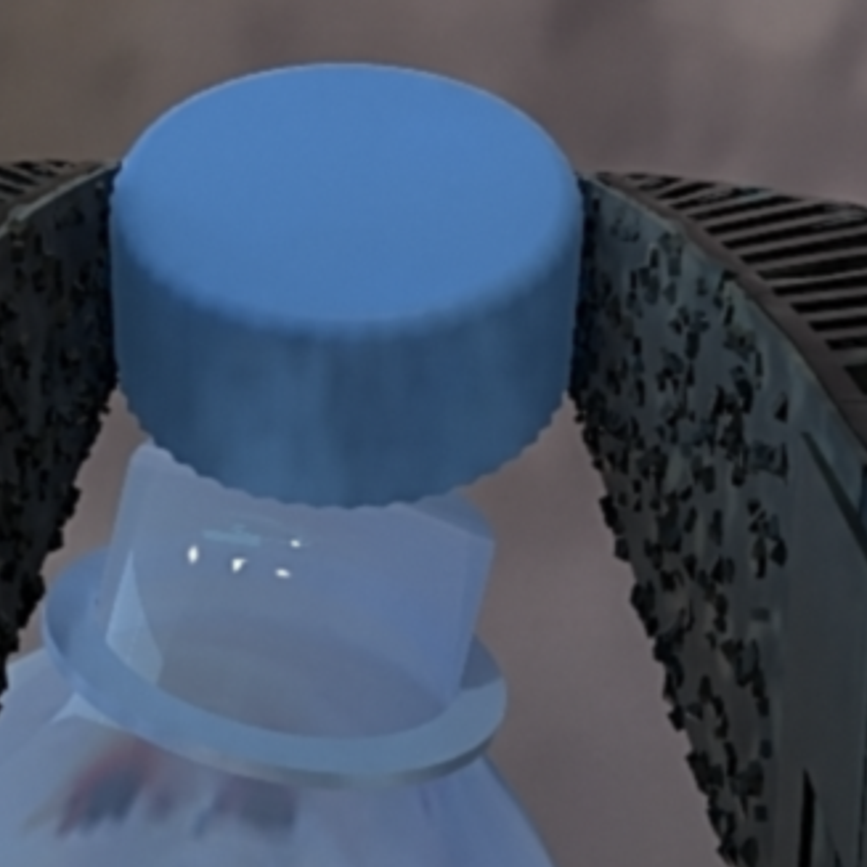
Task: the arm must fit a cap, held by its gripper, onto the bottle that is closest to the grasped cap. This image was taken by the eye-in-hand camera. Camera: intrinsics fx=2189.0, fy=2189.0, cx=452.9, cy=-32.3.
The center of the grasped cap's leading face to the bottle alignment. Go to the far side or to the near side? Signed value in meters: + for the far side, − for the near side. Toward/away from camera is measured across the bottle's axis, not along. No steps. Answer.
-0.0005
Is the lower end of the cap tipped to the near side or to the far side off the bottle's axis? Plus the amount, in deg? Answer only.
Far side, 21°
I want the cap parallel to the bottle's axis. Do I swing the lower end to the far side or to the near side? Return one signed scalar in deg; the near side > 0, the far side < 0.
+21
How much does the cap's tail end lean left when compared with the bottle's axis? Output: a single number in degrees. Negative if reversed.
+10
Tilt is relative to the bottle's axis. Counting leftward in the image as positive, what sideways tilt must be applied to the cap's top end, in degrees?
-10°
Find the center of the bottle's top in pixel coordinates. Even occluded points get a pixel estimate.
(313, 501)
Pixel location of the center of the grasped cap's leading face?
(344, 350)
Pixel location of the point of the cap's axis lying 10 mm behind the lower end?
(347, 228)
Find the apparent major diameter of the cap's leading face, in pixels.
454 px
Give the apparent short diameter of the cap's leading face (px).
291 px
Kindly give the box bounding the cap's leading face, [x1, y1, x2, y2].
[115, 218, 570, 509]
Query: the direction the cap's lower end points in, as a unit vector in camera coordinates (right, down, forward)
[-0.04, 0.87, 0.48]
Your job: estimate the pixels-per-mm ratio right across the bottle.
14.8
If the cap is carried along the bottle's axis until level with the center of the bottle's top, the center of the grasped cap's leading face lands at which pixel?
(309, 497)
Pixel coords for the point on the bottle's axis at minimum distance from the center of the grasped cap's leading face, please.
(349, 354)
